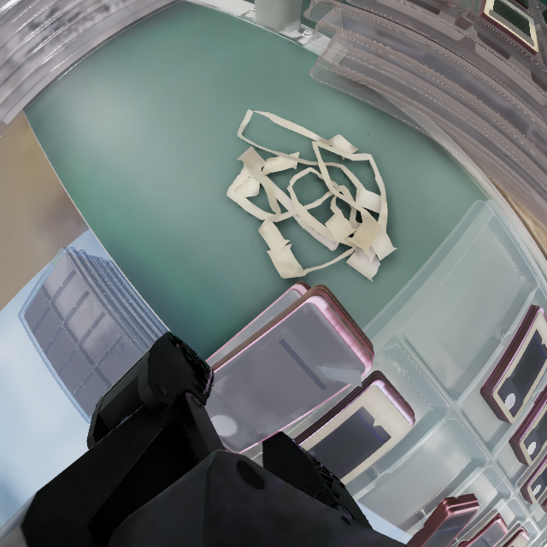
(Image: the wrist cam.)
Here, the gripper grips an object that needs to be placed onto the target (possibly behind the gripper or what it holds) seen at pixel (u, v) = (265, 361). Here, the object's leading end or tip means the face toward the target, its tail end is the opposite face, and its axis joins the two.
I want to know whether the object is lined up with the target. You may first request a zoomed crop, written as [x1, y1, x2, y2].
[120, 220, 440, 540]
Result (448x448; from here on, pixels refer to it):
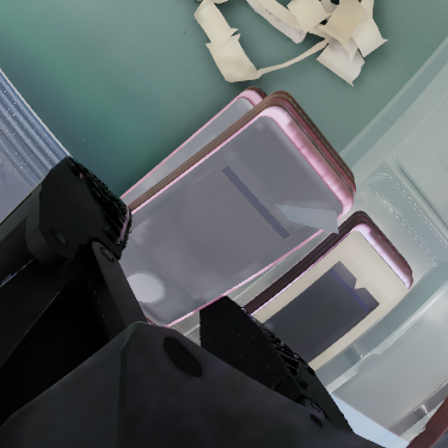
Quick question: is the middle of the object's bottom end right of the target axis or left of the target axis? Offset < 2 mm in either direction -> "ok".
Right
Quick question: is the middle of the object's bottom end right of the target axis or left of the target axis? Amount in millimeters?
Right, 7 mm
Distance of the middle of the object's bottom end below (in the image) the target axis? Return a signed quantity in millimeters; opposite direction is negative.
+3
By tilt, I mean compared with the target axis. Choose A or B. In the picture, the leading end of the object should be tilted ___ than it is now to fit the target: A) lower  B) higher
A
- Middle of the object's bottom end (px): (217, 213)
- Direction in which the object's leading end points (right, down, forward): [0.05, -0.11, 0.99]
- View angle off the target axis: 10°
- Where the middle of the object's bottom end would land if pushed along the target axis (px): (218, 204)
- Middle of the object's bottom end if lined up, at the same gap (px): (202, 206)
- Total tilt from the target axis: 15°
